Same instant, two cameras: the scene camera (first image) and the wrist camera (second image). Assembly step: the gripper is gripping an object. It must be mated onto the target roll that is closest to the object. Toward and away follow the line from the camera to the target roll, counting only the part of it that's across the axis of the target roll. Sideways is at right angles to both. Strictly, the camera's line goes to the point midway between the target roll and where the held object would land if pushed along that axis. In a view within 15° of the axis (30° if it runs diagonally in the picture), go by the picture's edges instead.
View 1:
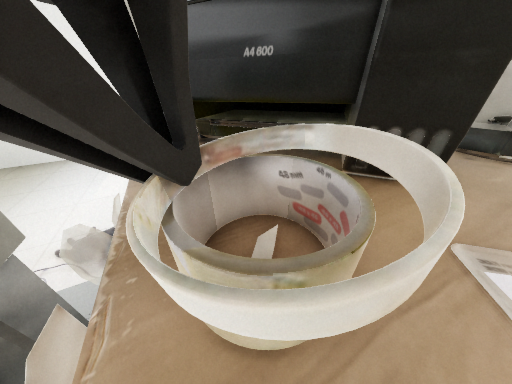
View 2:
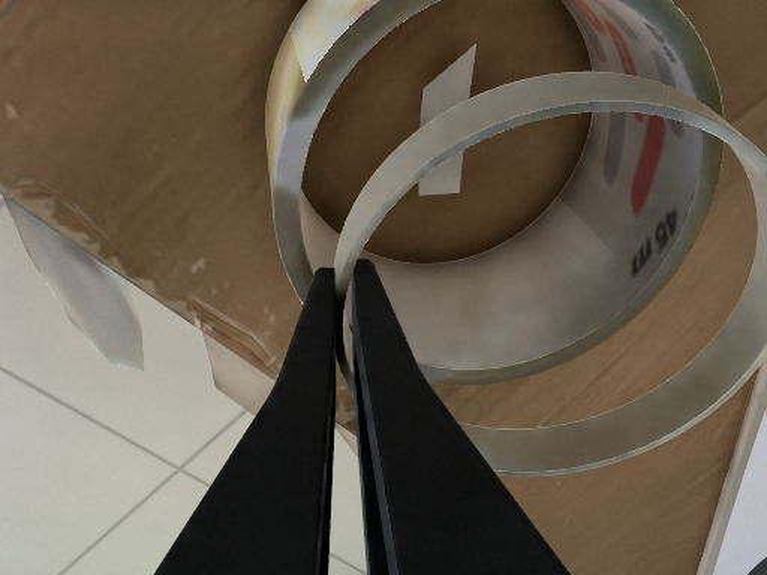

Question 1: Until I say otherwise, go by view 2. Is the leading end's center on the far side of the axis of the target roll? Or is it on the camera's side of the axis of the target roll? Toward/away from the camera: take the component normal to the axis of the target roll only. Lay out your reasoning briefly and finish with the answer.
View 2: leading end at (548, 285), target roll at (506, 203)
View 1: leading end at (275, 191), target roll at (264, 185)
Let g be the gap along the axis, d the offset away from view 2's camera, and s the offset to the right in view 2
s ≈ -3.4 mm
In view 2 it looks 17.8 mm out along the axis: 0.51 g + 0.86 d + 0.02 s = 17.8
In view 1 it looks -2.2 mm out along the axis: 0.87 g - 0.45 d + 0.2 s = -2.2
Solving: g = 6.9 mm, d = 16.7 mm
Answer: Far side

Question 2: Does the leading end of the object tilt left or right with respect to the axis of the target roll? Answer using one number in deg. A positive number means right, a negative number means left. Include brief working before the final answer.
Leading end at (548, 285)
10 mm back along its center line: (561, 316)
If it were straight, that would be at (568, 312)
The difference has a component of 7.9 px left
At about 5.48 px/mm, that's 7.9 / 5.48 = 1.4 mm
Its back end leans asin(1.4 / 10) = 8° that way, so its leading end points right
Answer: 8

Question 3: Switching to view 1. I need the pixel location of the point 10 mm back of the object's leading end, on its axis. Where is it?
(272, 167)

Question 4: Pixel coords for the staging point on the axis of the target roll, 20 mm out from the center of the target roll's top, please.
(265, 142)

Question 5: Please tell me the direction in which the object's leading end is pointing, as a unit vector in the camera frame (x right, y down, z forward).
[0.15, 0.82, 0.55]

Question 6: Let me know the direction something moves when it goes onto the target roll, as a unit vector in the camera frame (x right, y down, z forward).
[0.01, 0.85, 0.52]

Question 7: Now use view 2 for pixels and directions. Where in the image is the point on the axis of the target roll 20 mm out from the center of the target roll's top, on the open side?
(545, 250)

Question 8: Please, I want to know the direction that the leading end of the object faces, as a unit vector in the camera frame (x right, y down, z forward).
[-0.05, -0.58, 0.82]

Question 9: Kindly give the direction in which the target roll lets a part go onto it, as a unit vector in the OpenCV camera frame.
[-0.17, -0.50, 0.85]

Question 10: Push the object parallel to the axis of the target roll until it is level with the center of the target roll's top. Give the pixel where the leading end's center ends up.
(535, 268)

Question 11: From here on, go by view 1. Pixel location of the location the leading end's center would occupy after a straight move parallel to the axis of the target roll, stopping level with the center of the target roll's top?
(274, 207)
